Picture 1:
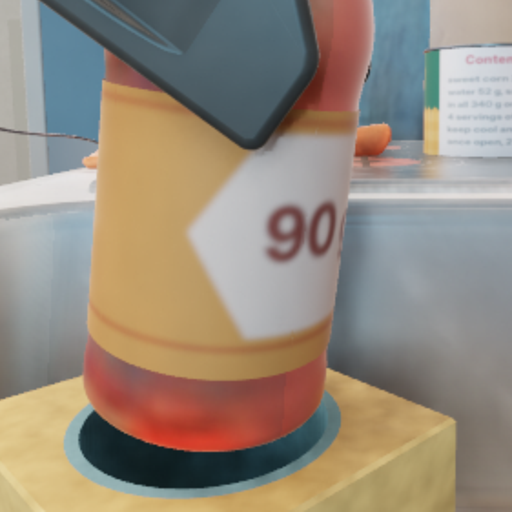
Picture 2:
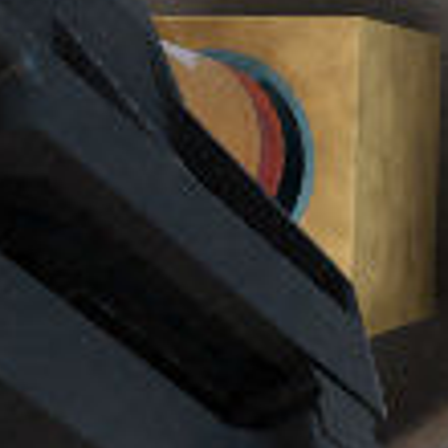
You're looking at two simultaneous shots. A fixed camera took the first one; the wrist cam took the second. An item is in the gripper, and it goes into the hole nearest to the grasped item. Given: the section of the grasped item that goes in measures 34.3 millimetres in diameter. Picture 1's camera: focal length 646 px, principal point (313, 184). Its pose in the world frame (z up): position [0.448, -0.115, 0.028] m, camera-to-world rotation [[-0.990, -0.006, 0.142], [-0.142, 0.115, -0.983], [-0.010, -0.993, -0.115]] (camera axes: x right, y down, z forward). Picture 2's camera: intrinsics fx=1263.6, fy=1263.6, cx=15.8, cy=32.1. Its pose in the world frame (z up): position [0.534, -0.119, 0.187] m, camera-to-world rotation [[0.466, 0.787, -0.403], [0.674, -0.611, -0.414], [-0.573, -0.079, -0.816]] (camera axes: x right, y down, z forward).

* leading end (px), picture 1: (205, 389)
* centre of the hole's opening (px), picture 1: (206, 418)
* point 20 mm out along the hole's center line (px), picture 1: (202, 284)
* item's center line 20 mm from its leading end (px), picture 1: (218, 257)
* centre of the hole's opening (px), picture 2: (209, 159)
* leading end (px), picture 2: (198, 159)
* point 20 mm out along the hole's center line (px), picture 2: (154, 160)
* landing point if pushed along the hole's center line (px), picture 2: (210, 159)
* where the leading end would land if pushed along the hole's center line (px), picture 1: (206, 418)
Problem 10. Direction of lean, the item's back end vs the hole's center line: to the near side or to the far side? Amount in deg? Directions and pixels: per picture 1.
5° to the near side
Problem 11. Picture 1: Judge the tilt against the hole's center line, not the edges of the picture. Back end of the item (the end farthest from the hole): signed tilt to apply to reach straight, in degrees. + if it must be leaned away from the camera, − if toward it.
5°
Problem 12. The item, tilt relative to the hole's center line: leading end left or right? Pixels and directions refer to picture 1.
left
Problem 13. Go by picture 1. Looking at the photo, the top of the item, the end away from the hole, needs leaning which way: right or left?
left
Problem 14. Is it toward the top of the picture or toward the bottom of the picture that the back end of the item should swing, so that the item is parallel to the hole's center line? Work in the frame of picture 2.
down
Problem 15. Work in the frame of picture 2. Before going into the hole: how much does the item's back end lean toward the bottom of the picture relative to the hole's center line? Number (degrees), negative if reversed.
-8
